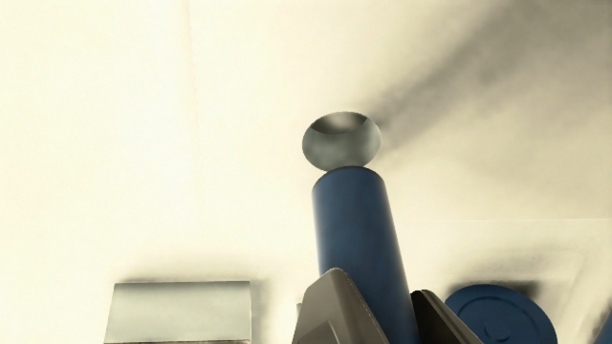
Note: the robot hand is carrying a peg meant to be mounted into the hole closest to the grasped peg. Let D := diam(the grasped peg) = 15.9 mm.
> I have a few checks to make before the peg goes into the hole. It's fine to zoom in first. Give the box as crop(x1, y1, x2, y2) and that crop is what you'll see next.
crop(220, 70, 490, 340)
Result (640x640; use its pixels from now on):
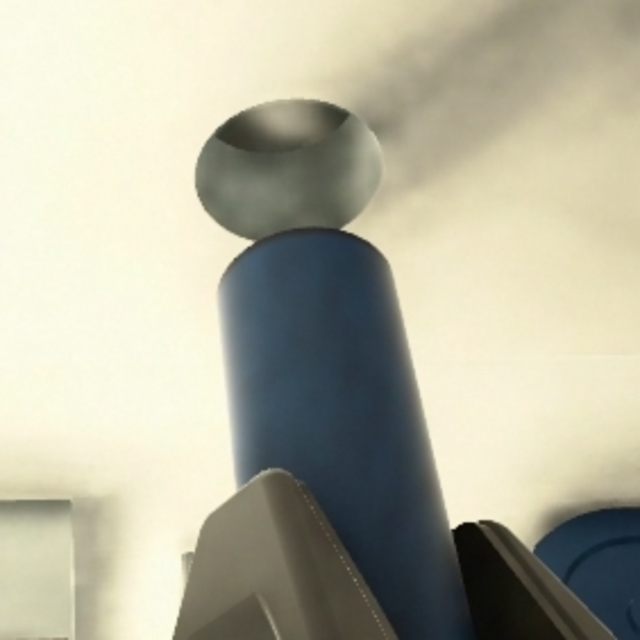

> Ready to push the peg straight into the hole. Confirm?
Not yet. Shift the peg 4.1 mm toward the viewer. Then push it straight in.

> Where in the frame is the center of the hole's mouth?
[289, 174]

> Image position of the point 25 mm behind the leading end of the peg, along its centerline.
[340, 509]

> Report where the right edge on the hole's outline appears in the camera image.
[382, 160]

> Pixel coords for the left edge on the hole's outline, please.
[196, 188]

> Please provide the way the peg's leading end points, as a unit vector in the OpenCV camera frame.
[-0.06, -0.66, 0.75]

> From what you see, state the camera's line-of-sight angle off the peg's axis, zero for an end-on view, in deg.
43 deg

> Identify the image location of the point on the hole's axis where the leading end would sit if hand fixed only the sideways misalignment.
[301, 256]

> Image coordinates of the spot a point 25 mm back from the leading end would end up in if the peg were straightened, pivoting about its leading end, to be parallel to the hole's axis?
[338, 512]

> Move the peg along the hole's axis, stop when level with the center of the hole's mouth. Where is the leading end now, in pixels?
[292, 208]
